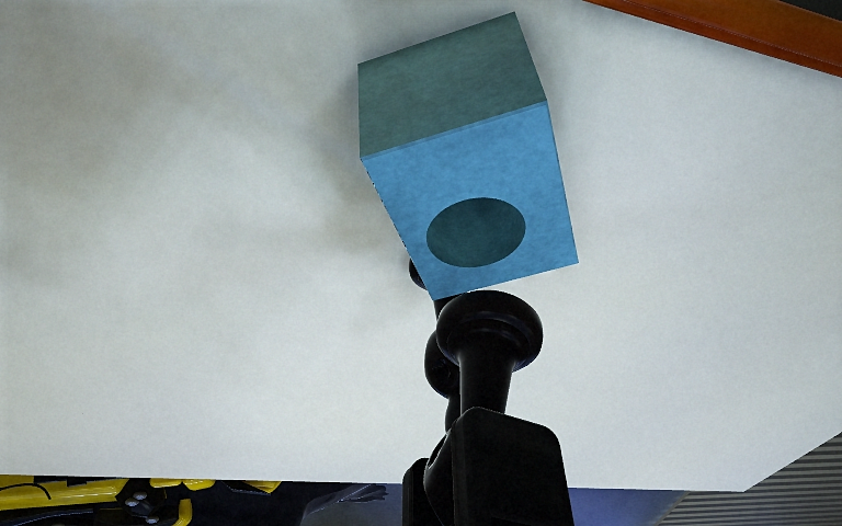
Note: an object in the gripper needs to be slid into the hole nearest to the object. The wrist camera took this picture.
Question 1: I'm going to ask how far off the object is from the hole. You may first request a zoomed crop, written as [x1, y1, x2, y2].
[290, 180, 610, 500]
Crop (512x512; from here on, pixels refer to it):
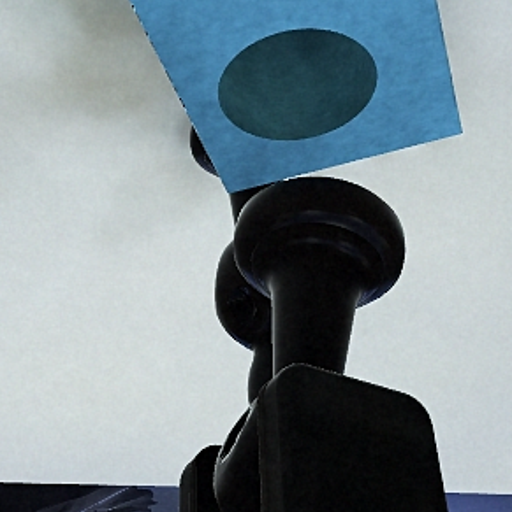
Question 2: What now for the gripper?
Tilt the object's tail end 11 deg right and 9 deg to the far side, pivoting on its leading end. Move the object 0.8 mm right. Then slide it straight in.
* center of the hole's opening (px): (297, 87)
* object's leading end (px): (319, 232)
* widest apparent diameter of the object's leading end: 168 px
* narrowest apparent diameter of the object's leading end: 112 px
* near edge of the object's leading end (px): (310, 172)
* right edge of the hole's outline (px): (377, 72)
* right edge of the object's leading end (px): (404, 229)
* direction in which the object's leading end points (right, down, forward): [0.14, -0.67, 0.73]
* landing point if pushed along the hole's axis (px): (292, 87)
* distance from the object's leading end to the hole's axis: 0.9 mm
